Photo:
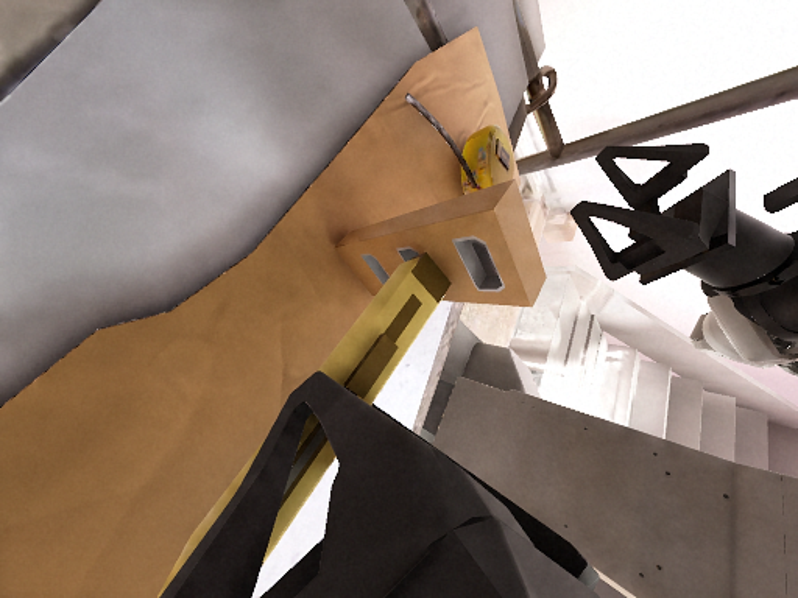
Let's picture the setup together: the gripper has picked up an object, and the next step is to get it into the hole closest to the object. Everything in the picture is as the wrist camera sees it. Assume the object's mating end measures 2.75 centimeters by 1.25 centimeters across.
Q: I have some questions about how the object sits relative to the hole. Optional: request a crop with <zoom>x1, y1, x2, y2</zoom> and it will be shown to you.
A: <zoom>300, 180, 510, 390</zoom>
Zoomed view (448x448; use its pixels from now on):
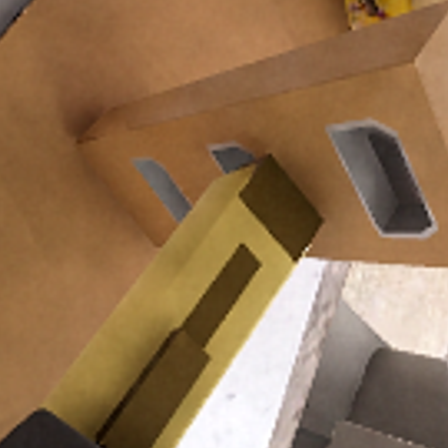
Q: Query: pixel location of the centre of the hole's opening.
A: (255, 191)
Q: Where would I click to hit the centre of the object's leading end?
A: (281, 192)
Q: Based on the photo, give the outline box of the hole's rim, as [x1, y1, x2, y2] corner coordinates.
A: [210, 146, 293, 230]
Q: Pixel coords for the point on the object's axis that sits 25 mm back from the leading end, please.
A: (228, 266)
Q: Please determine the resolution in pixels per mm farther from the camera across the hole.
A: 2.1
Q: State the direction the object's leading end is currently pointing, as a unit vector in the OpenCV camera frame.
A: [0.54, -0.72, 0.43]
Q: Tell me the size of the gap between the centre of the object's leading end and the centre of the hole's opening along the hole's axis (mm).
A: 1
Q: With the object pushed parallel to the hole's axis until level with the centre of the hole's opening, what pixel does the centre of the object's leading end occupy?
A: (284, 189)
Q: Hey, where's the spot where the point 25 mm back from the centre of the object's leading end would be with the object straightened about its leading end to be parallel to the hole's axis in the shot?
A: (226, 265)
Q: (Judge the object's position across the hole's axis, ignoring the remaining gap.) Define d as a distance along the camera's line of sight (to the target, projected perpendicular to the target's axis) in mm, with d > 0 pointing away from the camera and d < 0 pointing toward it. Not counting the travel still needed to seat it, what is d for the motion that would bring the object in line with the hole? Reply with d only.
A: 9
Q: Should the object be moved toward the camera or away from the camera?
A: away from the camera
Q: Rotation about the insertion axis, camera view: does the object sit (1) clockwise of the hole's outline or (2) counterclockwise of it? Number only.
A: 2
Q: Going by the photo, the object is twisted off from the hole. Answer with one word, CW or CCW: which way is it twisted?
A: CCW
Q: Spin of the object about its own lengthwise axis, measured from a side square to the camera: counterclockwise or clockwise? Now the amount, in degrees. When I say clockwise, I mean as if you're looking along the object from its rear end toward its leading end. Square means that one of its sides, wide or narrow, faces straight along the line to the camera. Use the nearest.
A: 24 degrees clockwise
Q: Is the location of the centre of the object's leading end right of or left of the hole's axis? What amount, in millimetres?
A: 6 mm right
